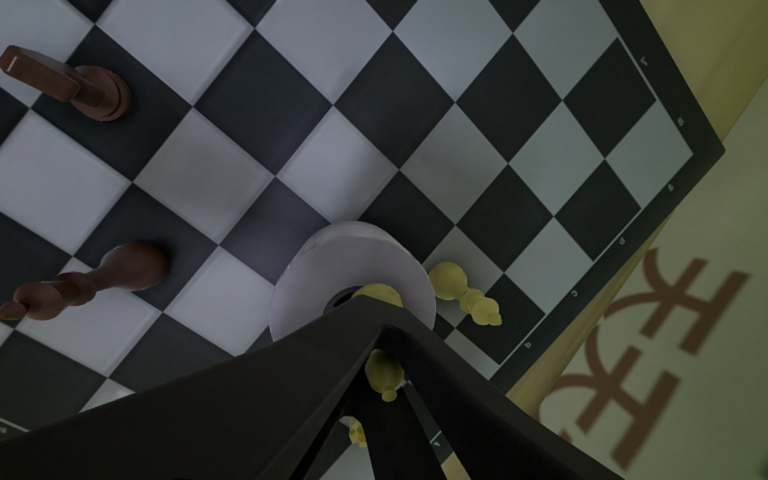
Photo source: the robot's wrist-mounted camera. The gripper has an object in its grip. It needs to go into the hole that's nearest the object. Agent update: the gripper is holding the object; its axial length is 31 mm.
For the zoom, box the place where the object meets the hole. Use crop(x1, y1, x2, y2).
crop(290, 220, 500, 430)
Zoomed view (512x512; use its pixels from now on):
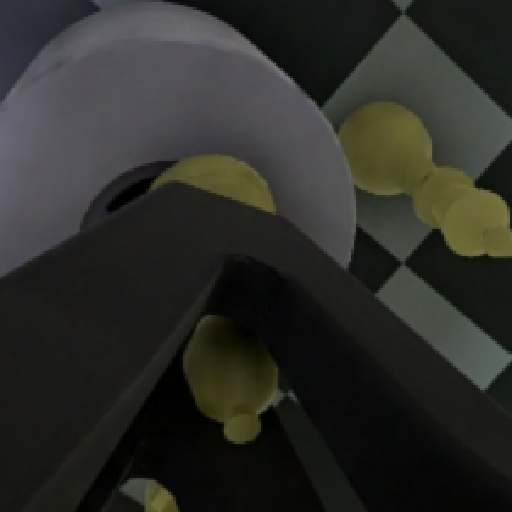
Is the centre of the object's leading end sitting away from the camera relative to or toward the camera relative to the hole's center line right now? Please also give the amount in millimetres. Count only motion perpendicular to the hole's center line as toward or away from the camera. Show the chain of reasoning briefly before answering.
Leading end at (206, 212), hole at (162, 238)
Gap along the axis ≈ 1.5 mm
Pushed straight in, it lands at (204, 207)
Its miss has a component of 20.5 px toward the camera
Scale that way ≈ 7.28 px/mm
Offset = 20.5 / 7.28 = 2.8 mm
Answer: 2.8 mm toward
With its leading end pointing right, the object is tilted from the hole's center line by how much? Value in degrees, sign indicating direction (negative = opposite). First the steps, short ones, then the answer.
Leading end at (206, 212)
30 mm back along its center line: (225, 412)
If it were straight, that would be at (251, 379)
The difference has a component of 31.4 px left
At about 12.74 px/mm, that's 31.4 / 12.74 = 2.5 mm
Its rear end leans asin(2.5 / 30) = 5° that way, so its leading end points right
Answer: 5
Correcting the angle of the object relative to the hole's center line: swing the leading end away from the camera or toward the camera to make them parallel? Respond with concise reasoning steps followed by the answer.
If it were straight, the object would be seen about 26° from end-on
It's seen about 31° from end-on
Its rear end leans 31 - 26 = 5° away from the camera, so its leading end points toward the camera
Answer: away
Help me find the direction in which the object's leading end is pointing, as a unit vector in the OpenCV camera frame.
[-0.09, -0.28, 0.96]
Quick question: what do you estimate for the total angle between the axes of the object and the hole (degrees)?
7
